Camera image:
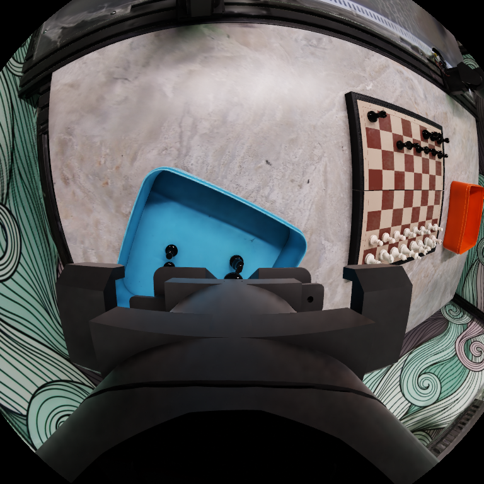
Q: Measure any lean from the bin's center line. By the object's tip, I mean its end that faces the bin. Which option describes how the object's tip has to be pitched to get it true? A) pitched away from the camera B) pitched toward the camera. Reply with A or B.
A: B
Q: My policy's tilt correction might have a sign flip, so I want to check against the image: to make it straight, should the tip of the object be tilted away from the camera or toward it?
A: The tip should be tilted toward the camera.
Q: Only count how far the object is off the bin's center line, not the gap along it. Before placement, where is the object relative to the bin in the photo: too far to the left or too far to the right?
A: It's too far to the right.
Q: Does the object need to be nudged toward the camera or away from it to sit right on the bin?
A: Away from it
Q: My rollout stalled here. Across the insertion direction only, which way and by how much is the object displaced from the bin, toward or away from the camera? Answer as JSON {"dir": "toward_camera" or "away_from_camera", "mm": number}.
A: {"dir": "toward_camera", "mm": 4.0}
